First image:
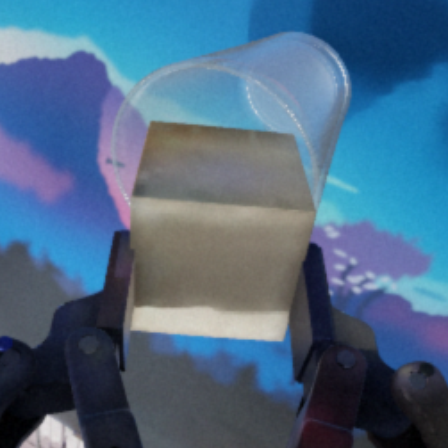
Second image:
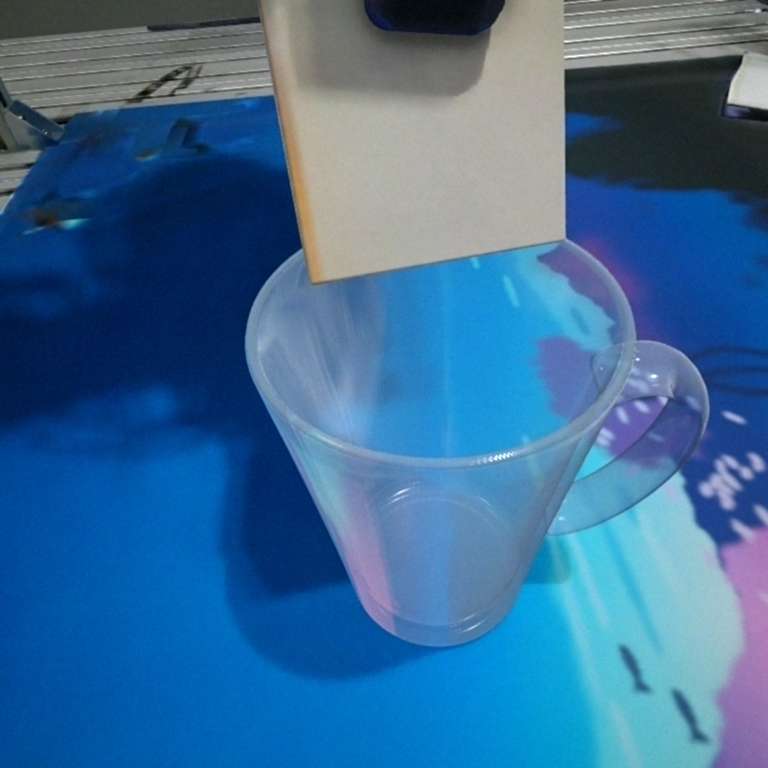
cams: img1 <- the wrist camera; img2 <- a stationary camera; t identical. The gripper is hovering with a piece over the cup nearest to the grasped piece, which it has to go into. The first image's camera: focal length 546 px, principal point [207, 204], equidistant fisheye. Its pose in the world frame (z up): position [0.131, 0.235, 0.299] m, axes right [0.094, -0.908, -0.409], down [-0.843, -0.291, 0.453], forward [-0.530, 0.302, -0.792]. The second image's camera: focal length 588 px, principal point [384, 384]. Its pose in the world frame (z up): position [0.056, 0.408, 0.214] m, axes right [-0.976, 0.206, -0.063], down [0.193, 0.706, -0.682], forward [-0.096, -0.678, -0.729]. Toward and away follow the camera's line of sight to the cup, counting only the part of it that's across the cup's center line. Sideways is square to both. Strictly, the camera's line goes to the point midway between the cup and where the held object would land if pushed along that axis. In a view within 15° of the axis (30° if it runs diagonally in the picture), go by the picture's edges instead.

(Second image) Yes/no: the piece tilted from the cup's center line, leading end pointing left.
no
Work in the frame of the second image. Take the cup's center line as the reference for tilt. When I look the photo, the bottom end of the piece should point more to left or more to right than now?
left
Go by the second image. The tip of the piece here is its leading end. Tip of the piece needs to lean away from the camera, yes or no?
Yes
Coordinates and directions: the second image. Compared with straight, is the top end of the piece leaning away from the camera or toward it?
Away
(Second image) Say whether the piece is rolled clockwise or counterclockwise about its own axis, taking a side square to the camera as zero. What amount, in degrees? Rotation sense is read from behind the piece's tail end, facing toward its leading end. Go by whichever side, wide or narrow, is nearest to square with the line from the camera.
counterclockwise, 11.0 deg
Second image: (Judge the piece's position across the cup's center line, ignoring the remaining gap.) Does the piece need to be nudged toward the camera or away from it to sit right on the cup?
Toward it
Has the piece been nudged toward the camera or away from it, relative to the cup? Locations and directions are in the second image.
Away from it
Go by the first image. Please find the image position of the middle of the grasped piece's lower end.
[215, 189]
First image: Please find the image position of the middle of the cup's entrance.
[207, 174]
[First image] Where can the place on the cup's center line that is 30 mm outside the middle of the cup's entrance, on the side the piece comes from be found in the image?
[171, 209]
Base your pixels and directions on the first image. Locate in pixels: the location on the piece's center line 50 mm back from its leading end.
[215, 276]
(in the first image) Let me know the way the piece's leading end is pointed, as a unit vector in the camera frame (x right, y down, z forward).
[0.01, -0.53, 0.85]
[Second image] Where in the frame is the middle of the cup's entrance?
[435, 308]
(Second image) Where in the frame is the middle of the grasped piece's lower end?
[414, 243]
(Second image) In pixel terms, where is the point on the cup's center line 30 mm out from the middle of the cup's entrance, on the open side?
[435, 192]
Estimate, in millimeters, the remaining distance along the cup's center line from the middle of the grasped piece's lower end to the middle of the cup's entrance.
13.0 mm
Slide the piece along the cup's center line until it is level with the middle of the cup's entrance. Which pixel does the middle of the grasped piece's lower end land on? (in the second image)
[415, 288]
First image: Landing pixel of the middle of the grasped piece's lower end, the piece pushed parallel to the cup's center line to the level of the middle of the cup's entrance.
[228, 174]
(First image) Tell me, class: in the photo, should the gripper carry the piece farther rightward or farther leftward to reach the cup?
It should carry it farther leftward.
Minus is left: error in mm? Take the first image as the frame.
6.2 mm
